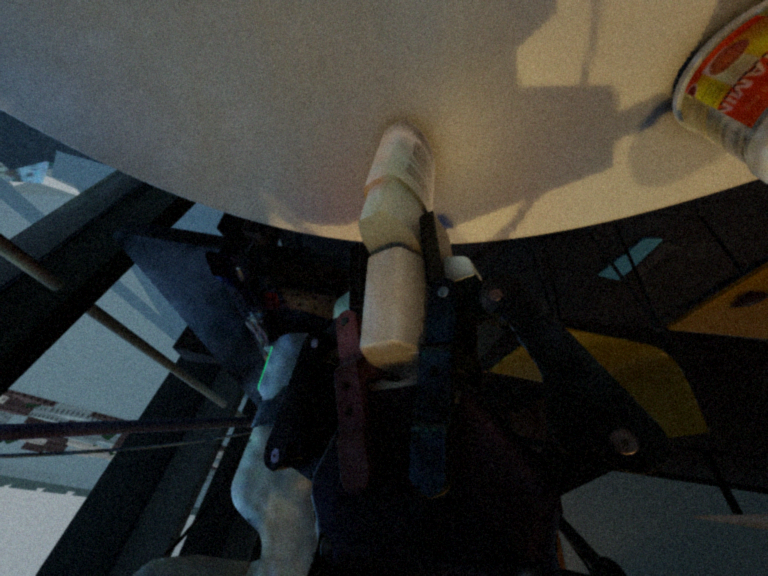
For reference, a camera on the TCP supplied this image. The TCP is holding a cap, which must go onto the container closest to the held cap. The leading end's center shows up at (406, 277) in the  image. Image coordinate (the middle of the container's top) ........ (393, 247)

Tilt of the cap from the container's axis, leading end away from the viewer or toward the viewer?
toward
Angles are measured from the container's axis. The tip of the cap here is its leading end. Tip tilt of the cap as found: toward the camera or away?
As found, the tip is tilted 8° toward the camera.
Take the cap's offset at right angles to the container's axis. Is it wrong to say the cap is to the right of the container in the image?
No
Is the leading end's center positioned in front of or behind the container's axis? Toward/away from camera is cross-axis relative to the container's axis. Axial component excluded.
behind
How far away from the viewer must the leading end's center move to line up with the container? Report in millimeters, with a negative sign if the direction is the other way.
-13.2
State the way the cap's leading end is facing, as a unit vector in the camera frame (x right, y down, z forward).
[0.05, -0.84, 0.53]
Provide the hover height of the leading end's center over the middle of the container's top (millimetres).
5.4
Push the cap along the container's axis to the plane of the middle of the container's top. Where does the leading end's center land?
(407, 269)
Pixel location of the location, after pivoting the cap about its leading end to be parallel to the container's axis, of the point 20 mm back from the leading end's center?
(403, 309)
